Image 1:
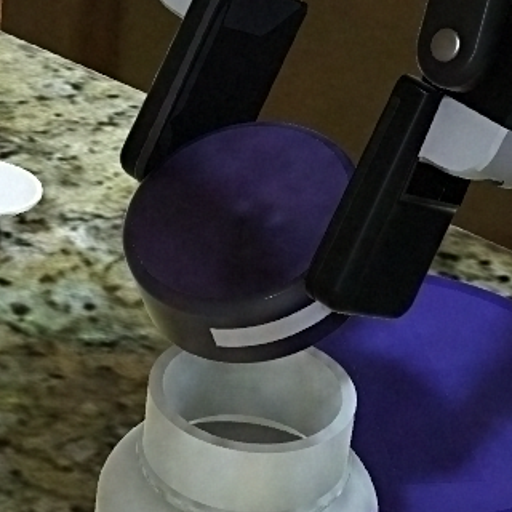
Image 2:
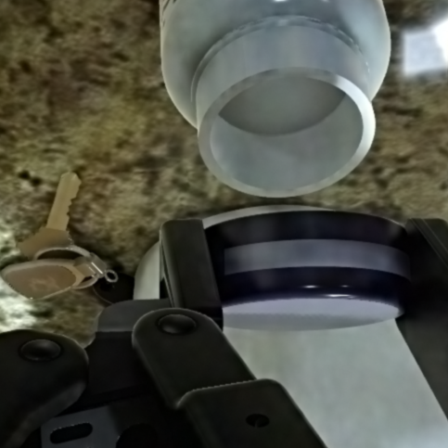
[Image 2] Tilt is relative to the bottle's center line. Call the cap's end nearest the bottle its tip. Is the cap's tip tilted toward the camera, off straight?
Yes.
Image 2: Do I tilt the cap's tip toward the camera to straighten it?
No.
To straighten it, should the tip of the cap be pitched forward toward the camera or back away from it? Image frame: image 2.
The tip should be pitched back away from the camera.
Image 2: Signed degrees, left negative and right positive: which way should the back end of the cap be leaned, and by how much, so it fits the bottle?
+6°
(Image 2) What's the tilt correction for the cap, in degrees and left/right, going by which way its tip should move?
6° left
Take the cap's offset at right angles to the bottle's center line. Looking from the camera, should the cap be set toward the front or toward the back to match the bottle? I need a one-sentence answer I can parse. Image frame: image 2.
It should be set toward the front.
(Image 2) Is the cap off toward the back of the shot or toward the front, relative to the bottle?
Toward the back
